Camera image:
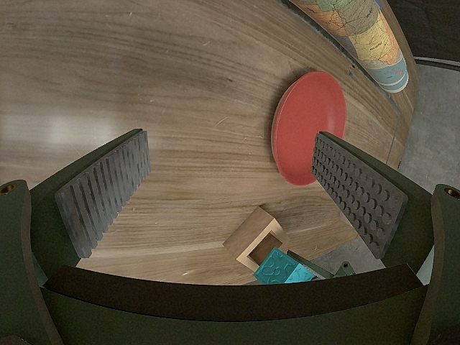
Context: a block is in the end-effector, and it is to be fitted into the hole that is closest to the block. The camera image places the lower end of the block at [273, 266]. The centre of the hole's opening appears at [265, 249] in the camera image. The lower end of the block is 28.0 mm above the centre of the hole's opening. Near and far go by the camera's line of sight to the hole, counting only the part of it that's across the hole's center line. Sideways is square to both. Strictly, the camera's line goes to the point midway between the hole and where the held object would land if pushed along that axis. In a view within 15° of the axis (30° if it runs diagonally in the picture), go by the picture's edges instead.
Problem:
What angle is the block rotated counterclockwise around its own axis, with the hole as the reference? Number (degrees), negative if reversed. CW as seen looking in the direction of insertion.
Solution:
4

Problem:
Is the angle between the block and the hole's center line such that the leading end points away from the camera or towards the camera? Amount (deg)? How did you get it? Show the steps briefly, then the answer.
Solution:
If it were straight, the block would be seen about 63° from end-on
It's seen about 51° from end-on
Its back end leans 63 - 51 = 12° towards the camera, so its leading end points away from the camera
=> 12° away

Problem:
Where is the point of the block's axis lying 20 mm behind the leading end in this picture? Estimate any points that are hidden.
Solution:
[281, 273]

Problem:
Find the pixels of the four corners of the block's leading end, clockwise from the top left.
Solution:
[274, 246], [291, 259], [271, 285], [252, 275]

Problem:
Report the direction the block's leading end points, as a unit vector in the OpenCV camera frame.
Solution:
[-0.46, -0.17, 0.87]

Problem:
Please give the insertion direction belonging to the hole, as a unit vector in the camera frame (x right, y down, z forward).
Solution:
[-0.53, -0.35, 0.77]

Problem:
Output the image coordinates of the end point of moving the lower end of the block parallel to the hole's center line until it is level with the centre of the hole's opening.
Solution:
[261, 256]
